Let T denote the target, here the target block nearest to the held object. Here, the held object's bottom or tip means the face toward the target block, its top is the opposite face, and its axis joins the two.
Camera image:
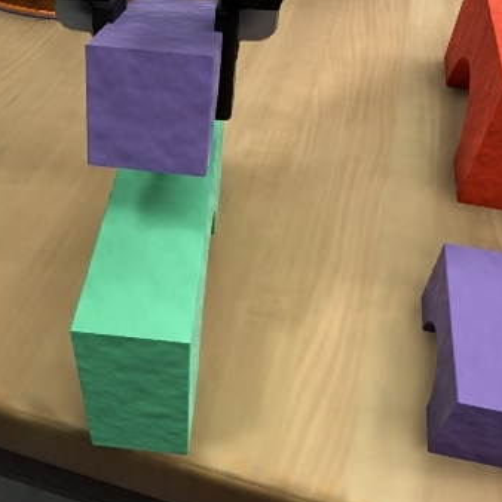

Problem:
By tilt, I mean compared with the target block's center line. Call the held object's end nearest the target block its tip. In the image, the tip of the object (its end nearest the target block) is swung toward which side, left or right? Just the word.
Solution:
left

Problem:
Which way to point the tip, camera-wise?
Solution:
Away from the camera.

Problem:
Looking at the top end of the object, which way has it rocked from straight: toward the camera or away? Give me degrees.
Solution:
Away from the camera, 15°
